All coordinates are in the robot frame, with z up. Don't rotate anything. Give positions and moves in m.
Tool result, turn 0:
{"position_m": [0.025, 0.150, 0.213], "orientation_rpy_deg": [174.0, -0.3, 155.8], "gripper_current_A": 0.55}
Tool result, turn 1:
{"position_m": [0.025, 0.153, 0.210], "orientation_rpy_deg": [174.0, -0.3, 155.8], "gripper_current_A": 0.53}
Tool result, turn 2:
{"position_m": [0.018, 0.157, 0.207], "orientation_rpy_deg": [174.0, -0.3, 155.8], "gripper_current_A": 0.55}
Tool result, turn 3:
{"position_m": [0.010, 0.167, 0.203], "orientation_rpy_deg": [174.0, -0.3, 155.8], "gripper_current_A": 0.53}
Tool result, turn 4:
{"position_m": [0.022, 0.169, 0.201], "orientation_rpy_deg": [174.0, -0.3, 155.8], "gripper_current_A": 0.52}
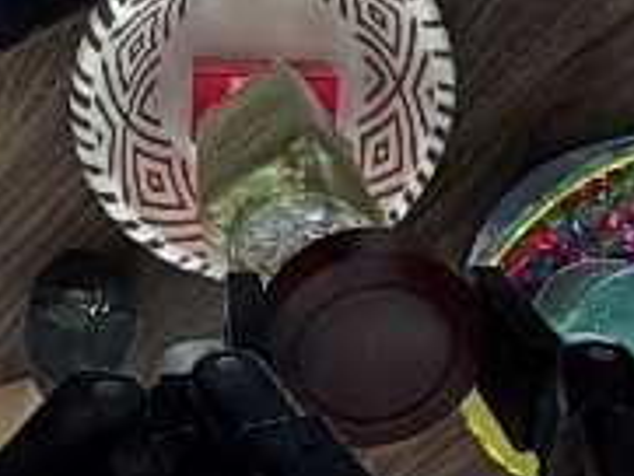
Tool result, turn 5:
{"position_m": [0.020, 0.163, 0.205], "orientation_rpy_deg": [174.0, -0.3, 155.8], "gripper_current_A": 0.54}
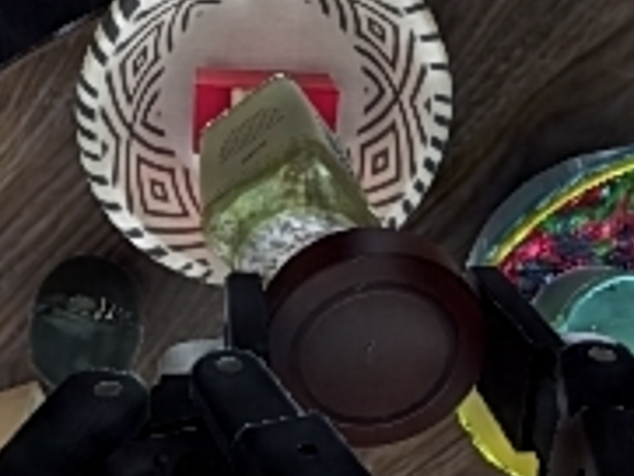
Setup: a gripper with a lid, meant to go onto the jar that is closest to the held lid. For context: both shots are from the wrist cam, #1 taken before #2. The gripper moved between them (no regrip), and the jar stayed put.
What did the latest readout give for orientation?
[174.0, -0.3, 155.8]

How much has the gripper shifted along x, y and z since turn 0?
[-0.005, 0.013, -0.008]

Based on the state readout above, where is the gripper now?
[0.020, 0.163, 0.205]
